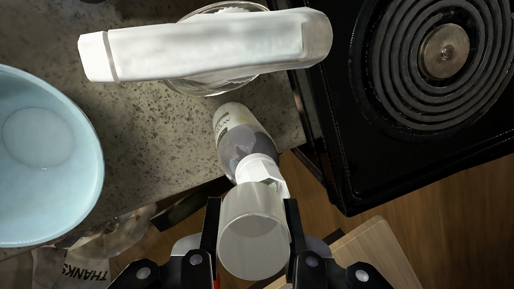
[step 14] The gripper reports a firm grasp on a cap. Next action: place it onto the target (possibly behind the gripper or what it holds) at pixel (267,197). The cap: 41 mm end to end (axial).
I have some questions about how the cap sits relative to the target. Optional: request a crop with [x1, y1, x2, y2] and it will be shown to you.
[160, 130, 300, 270]
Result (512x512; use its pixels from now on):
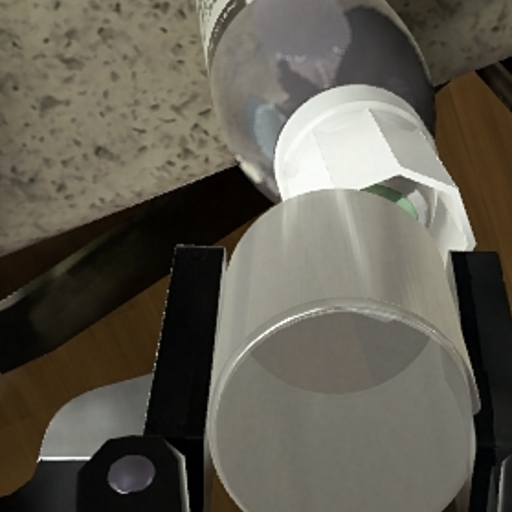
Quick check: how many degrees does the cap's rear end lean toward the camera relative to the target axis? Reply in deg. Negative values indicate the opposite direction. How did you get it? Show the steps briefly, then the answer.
Leading end at (336, 295)
30 mm back along its center line: (341, 387)
If it were straight, that would be at (374, 414)
The difference has a component of 33.6 px toward the camera
At about 6.26 px/mm, that's 33.6 / 6.26 = 5.4 mm
Its rear end leans asin(5.4 / 30) = 10° that way, so its leading end points away from the camera
Answer: 10
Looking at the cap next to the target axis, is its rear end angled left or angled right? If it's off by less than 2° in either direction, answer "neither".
left
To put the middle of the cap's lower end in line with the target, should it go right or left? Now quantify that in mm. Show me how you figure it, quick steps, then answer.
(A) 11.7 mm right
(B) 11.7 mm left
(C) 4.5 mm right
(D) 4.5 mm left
Leading end at (336, 295), target at (392, 246)
Gap along the axis ≈ 13.7 mm
Pushed straight on, it lands at (323, 254)
Its miss has a component of 67.7 px left
Scale that way ≈ 5.81 px/mm
Offset = 67.7 / 5.81 = 11.7 mm
Answer: A
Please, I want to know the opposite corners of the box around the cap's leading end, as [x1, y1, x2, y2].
[223, 188, 447, 399]
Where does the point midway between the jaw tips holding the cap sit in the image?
(337, 290)
